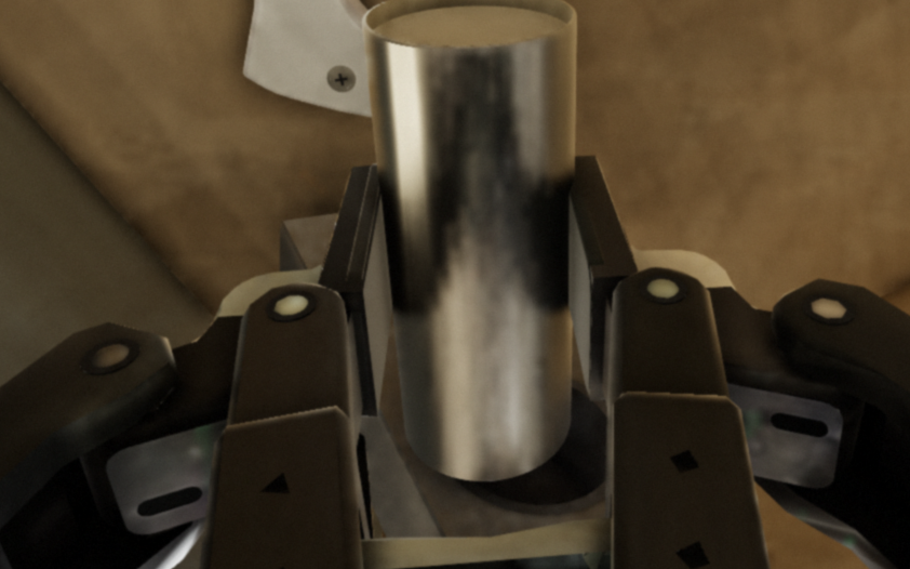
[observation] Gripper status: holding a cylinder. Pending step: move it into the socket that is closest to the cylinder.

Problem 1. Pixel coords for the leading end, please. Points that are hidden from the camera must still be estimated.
(488, 416)
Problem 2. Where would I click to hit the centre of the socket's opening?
(531, 433)
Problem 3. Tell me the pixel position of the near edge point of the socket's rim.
(521, 502)
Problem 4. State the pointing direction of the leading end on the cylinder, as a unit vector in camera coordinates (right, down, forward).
[0.01, 0.89, 0.45]
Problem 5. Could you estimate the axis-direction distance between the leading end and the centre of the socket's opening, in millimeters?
7.5 mm
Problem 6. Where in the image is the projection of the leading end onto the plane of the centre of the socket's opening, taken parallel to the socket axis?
(483, 446)
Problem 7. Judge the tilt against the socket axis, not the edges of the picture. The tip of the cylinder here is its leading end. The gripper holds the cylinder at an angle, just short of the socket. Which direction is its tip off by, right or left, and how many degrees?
Right, 9 degrees
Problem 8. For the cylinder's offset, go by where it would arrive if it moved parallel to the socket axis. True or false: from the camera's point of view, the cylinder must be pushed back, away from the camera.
True
